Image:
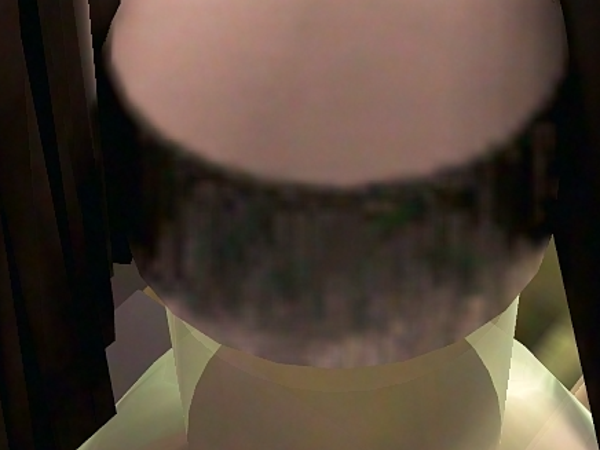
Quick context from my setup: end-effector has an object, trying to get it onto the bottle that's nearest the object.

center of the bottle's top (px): [341, 233]
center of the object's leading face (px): [340, 202]
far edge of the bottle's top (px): [339, 101]
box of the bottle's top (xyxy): [157, 103, 524, 391]
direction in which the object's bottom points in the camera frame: [-0.02, 0.76, 0.65]
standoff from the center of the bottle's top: 3.1 mm
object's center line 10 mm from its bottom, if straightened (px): [337, 80]
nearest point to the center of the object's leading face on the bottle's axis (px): [341, 199]
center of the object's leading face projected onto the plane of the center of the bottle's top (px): [340, 235]

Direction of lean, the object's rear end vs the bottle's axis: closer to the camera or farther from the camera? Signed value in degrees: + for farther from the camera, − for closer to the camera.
2.4

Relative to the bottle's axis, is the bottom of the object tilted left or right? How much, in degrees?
left, 0.5°
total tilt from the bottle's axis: 2.5°
